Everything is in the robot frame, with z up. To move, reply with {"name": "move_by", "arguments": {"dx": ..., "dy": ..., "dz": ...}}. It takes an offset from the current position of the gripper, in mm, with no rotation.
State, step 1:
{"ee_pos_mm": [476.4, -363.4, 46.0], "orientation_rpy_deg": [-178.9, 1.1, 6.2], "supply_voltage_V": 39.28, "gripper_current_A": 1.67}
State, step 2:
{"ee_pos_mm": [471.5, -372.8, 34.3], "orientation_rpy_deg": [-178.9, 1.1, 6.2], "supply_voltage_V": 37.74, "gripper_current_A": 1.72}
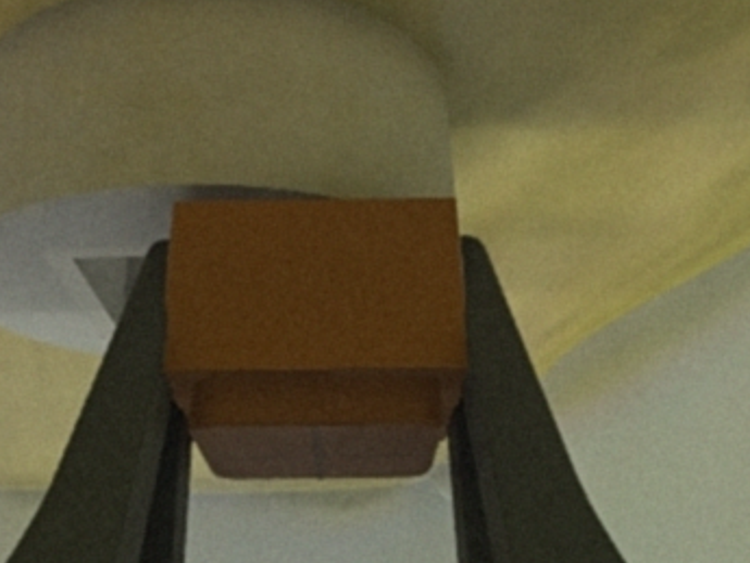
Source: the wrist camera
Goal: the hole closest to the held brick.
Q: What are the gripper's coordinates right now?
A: [471.5, -372.8, 34.3]
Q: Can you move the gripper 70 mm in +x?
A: {"name": "move_by", "arguments": {"dx": 70.0, "dy": 0.0, "dz": 0.0}}
